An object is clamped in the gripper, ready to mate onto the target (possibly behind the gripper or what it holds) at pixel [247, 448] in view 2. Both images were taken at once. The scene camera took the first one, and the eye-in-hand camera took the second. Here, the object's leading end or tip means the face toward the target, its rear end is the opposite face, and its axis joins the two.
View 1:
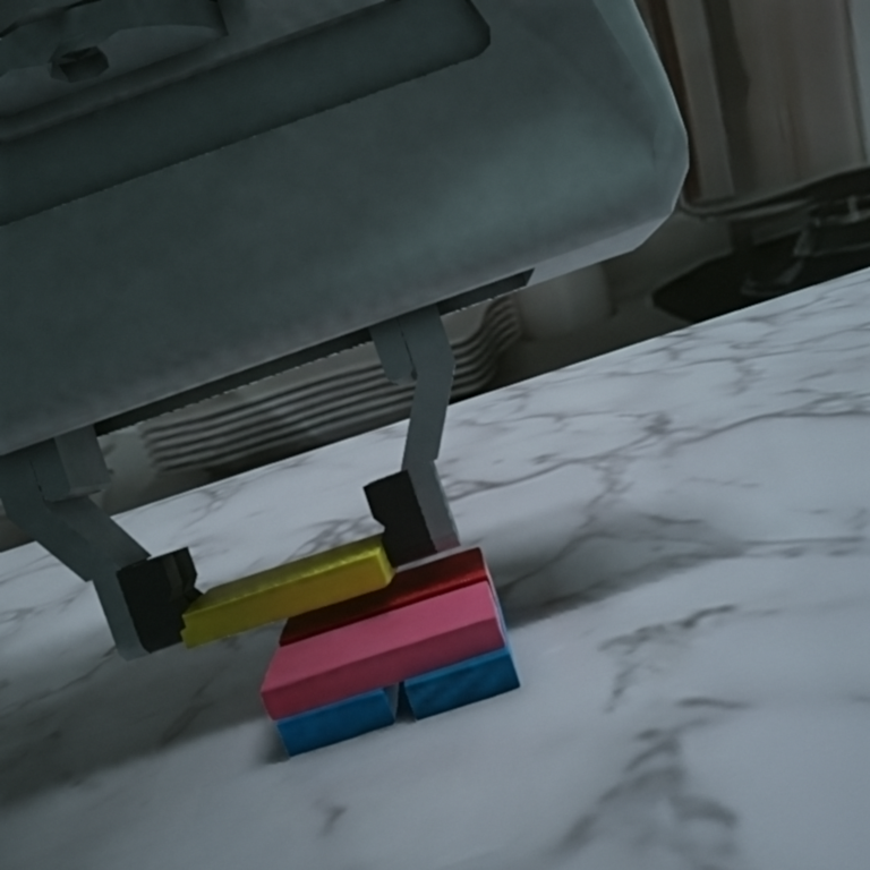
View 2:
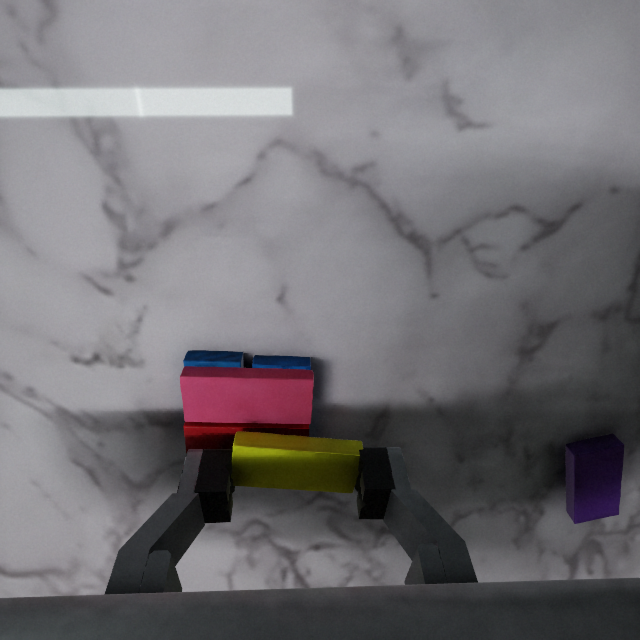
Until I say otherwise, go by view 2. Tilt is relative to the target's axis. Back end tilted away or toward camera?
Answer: away

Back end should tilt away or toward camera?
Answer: toward

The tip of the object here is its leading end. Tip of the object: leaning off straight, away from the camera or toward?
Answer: Toward

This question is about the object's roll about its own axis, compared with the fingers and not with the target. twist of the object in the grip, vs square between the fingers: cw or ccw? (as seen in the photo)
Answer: cw

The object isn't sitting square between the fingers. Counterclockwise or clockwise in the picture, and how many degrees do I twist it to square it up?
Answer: Counterclockwise, 7°

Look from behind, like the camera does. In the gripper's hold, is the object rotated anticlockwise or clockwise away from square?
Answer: It's rotated clockwise by 7 degrees.

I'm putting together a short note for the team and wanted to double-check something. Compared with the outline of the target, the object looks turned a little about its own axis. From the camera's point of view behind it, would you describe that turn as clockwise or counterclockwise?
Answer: Clockwise

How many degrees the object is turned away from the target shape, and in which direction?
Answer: 6° clockwise

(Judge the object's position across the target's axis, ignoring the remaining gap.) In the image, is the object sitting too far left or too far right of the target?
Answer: Right

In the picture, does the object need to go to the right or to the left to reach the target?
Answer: It needs to go to the left.

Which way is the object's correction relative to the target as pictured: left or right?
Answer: Left
